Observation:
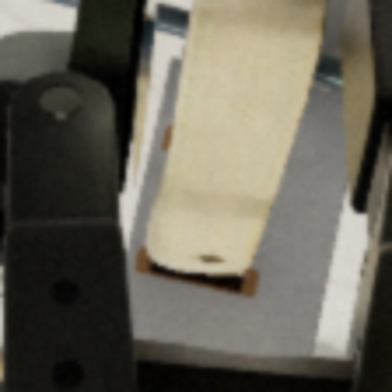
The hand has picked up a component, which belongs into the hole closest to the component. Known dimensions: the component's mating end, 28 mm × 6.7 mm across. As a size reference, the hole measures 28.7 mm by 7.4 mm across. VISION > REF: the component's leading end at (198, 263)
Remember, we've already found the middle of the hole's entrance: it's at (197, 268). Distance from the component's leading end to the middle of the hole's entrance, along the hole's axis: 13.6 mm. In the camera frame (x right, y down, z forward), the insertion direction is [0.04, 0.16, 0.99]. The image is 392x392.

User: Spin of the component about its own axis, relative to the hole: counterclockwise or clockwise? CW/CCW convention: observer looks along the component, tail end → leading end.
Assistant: Counterclockwise

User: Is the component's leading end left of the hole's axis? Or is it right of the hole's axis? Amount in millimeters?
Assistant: 0.2 mm right

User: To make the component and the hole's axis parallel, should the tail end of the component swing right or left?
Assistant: Left

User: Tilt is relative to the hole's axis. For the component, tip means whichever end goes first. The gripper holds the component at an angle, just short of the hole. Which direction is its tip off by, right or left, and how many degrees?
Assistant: Left, 2 degrees

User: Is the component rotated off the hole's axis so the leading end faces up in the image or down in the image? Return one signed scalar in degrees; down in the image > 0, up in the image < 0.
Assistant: +9

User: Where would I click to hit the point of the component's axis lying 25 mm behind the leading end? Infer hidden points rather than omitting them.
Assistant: (202, 240)

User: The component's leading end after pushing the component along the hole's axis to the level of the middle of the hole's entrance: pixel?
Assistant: (198, 266)
